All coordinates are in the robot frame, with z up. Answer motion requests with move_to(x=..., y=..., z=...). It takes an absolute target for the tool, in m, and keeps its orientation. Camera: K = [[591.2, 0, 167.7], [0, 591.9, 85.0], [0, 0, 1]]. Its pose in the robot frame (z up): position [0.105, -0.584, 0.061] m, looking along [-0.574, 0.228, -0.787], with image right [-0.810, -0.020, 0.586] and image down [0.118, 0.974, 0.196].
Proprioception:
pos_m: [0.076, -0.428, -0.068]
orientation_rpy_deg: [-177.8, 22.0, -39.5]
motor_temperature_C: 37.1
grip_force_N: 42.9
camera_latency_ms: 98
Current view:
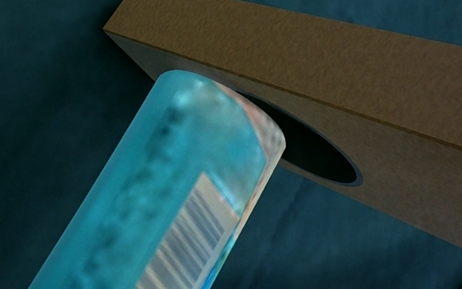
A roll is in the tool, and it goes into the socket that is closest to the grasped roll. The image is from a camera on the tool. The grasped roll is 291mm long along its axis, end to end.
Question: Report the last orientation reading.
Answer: [-177.8, 22.0, -39.5]
